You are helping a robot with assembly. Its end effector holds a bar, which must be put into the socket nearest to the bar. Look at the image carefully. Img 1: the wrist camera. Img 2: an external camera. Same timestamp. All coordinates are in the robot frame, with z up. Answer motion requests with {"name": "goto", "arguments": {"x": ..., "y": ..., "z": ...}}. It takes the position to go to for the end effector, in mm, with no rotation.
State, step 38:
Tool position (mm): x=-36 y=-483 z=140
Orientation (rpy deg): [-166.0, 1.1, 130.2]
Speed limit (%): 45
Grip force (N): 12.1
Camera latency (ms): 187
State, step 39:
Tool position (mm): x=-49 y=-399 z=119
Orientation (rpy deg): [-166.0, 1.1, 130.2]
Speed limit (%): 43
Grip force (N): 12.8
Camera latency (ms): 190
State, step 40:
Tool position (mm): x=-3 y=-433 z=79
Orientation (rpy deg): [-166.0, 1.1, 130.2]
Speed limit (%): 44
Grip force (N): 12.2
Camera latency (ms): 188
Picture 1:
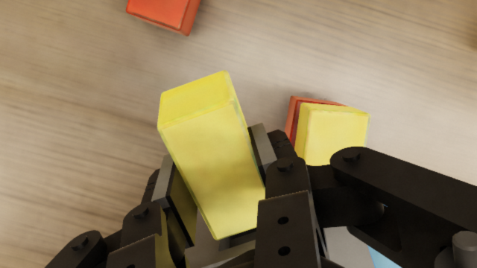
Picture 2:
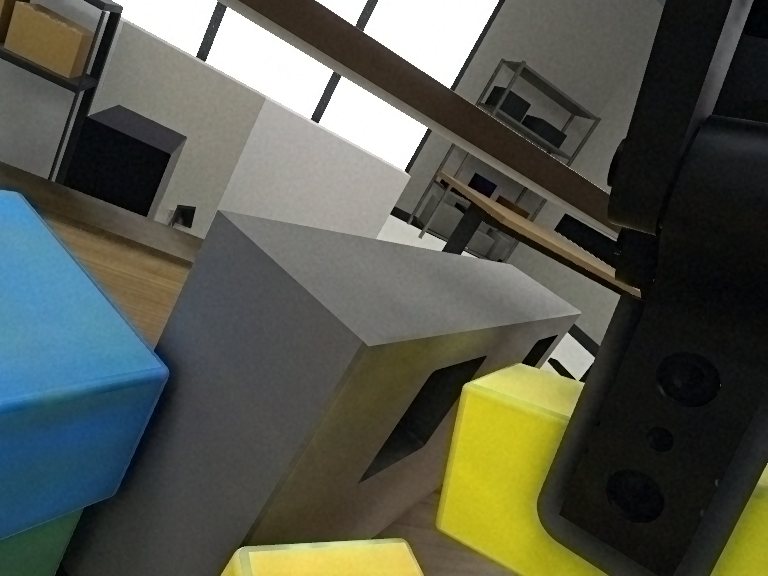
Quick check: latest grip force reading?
12.2 N
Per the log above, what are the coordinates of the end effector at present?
x=-3 y=-433 z=79
